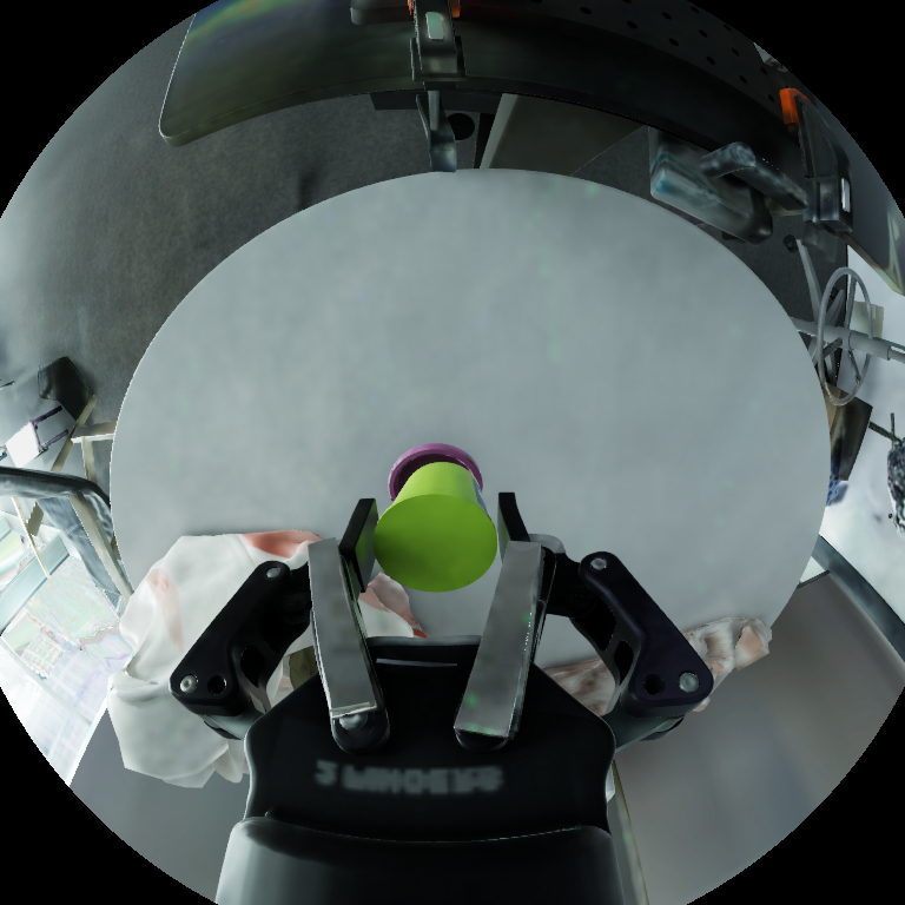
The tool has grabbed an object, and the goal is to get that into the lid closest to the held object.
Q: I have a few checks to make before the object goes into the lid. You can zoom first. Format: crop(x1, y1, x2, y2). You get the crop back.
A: crop(320, 430, 520, 630)
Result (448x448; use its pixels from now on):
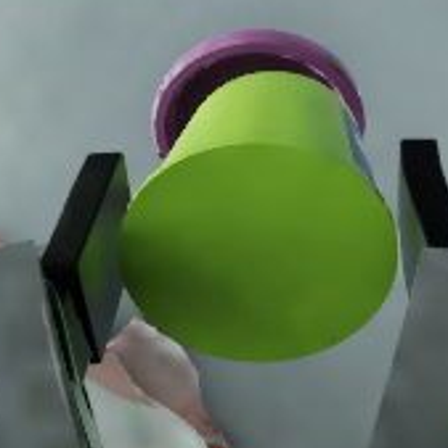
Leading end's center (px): [273, 145]
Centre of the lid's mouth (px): [257, 131]
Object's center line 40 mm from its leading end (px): [268, 240]
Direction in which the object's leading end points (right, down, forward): [0.00, -0.31, 0.95]
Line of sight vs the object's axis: 25°
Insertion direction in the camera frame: [-0.01, -0.41, 0.91]
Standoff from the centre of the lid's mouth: 13.1 mm
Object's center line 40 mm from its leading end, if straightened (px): [270, 260]
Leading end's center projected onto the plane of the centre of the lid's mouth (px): [274, 116]

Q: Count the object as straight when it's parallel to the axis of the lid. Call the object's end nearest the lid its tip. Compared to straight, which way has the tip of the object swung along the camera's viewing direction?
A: Away from the camera

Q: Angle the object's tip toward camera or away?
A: toward

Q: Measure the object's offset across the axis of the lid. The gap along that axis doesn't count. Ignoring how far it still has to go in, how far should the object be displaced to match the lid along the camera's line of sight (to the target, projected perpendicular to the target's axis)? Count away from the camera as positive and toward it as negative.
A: +4.3 mm
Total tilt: 6°
